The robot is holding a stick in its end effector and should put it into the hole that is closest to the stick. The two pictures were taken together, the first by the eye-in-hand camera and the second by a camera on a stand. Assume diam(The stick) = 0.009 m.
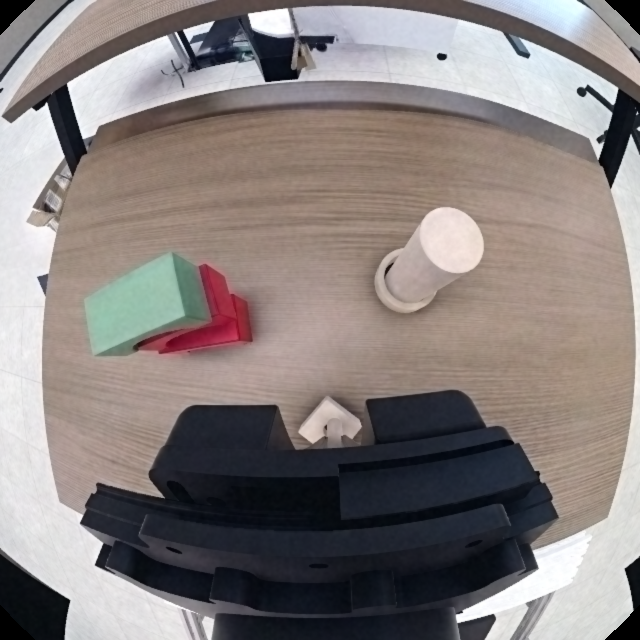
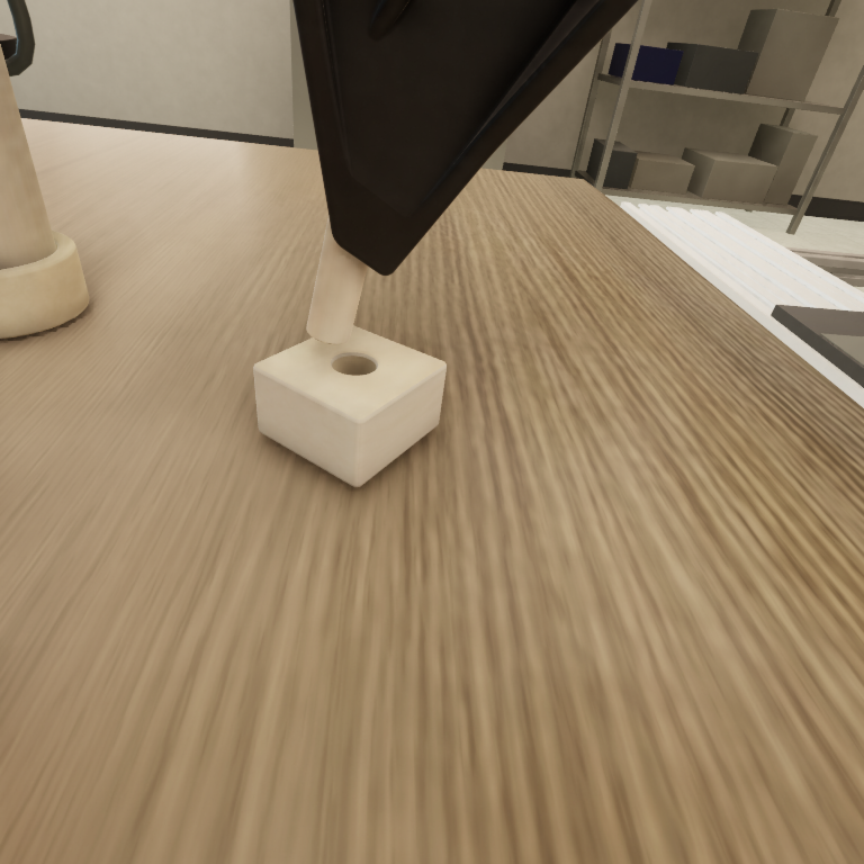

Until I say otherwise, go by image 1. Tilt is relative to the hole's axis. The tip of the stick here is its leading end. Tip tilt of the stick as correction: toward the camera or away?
As correction, the tip should be tilted 11° away from the camera.
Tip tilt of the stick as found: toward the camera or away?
As found, the tip is tilted 11° toward the camera.
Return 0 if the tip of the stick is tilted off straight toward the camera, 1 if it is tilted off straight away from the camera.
0
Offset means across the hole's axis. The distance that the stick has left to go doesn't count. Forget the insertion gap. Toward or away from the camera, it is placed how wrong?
Too much toward the camera
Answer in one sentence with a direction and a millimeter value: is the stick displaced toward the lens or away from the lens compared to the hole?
It is displaced 5.7 mm toward the lens.
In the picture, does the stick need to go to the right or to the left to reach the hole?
It needs to go to the left.
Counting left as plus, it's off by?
-2.0 mm
